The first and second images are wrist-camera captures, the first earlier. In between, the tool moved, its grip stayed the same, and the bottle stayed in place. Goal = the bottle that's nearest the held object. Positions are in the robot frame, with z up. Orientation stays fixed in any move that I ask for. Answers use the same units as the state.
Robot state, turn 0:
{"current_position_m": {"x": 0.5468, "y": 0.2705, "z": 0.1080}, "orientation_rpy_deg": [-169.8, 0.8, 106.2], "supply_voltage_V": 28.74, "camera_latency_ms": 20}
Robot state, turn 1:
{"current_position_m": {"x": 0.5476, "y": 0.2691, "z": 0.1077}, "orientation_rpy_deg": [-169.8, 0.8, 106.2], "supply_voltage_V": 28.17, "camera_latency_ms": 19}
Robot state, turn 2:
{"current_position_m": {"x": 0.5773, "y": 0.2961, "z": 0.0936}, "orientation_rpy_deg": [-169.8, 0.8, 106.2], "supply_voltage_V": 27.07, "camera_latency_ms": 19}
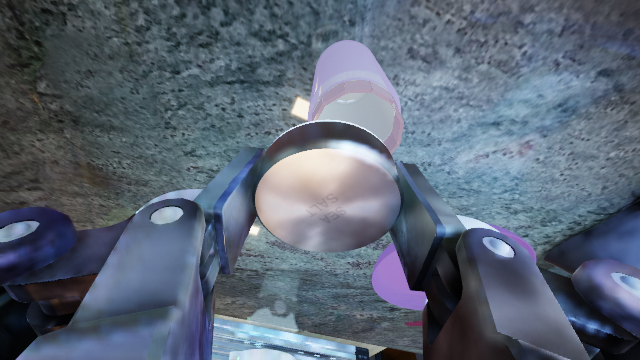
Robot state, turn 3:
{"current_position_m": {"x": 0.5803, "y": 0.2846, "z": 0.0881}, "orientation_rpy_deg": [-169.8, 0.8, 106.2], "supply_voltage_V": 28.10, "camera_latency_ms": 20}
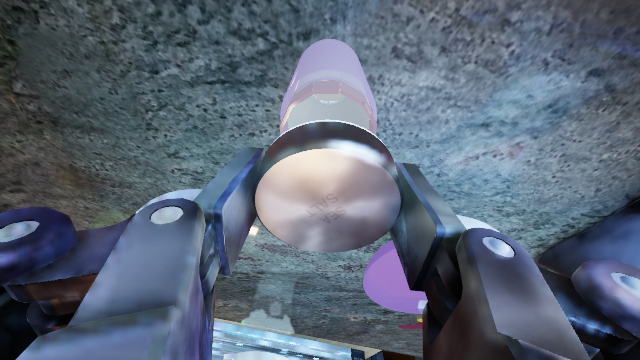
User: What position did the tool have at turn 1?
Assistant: {"x": 0.5476, "y": 0.2691, "z": 0.1077}
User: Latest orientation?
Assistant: [-169.8, 0.8, 106.2]
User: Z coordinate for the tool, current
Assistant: 0.0881 m
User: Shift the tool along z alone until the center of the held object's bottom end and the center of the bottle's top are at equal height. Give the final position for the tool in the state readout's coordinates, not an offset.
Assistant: {"x": 0.5803, "y": 0.2846, "z": 0.0667}
